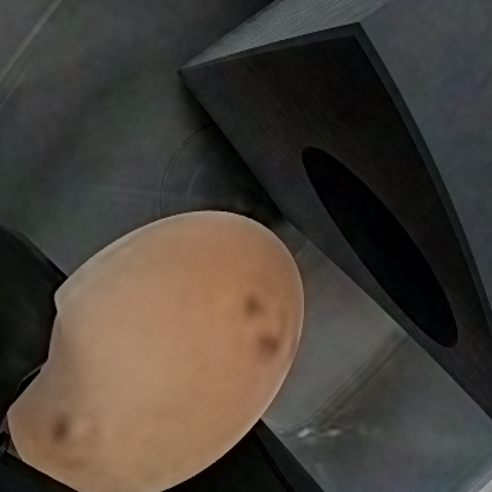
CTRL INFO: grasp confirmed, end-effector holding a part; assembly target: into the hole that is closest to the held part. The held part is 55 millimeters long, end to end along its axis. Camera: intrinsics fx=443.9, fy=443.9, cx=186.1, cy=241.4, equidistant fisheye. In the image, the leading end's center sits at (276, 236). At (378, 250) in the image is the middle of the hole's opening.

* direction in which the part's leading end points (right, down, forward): [0.70, -0.72, 0.00]
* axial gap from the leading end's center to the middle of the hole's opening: 11 mm
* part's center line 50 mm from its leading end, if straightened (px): (44, 408)
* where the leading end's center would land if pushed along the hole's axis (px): (330, 194)

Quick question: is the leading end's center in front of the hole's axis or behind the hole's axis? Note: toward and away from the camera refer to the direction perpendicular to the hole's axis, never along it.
behind

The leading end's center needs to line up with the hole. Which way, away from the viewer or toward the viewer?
toward

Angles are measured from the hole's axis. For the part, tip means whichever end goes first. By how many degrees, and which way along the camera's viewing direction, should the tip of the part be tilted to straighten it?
4.8° toward the camera

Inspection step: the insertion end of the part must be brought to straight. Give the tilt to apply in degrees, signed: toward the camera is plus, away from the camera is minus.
4.8°
